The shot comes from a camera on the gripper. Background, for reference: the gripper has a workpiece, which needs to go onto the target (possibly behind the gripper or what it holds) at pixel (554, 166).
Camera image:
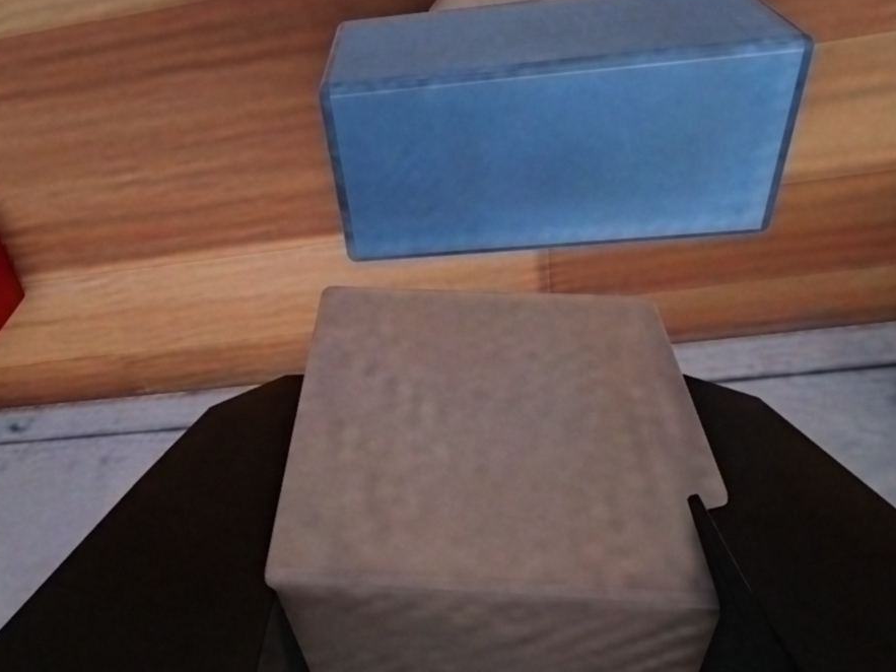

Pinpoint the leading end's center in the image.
[473, 397]
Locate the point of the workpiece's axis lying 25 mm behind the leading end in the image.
[486, 647]
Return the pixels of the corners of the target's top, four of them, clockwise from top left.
[314, 88], [822, 36], [771, 237], [348, 267]
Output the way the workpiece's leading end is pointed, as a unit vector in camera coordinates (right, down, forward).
[0.07, -0.62, 0.78]
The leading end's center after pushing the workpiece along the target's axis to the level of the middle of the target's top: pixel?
[460, 220]
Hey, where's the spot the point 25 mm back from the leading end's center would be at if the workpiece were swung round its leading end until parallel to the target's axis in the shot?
[490, 644]
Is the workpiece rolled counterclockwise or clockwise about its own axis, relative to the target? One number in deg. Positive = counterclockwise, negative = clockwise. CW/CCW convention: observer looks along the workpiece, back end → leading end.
-7
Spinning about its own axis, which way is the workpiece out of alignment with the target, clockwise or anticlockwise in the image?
It's out clockwise.
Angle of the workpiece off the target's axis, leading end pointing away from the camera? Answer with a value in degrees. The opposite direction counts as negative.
-1
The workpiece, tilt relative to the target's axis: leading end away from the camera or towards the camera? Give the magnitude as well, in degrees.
Towards, 1°
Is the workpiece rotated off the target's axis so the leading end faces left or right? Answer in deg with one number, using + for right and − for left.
1
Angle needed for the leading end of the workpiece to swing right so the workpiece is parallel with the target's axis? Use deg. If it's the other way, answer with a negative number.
-1
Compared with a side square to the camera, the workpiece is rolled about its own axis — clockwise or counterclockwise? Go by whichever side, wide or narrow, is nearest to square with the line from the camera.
Clockwise
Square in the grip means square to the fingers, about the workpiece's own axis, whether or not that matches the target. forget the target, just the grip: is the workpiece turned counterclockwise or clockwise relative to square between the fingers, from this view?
clockwise
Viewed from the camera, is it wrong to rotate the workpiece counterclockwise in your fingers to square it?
No
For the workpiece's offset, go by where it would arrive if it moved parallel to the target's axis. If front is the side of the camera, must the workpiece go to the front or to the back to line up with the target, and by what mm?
To the front, 5.5 mm.
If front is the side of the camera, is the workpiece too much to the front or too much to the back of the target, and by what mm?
Too much to the back, 5.5 mm.
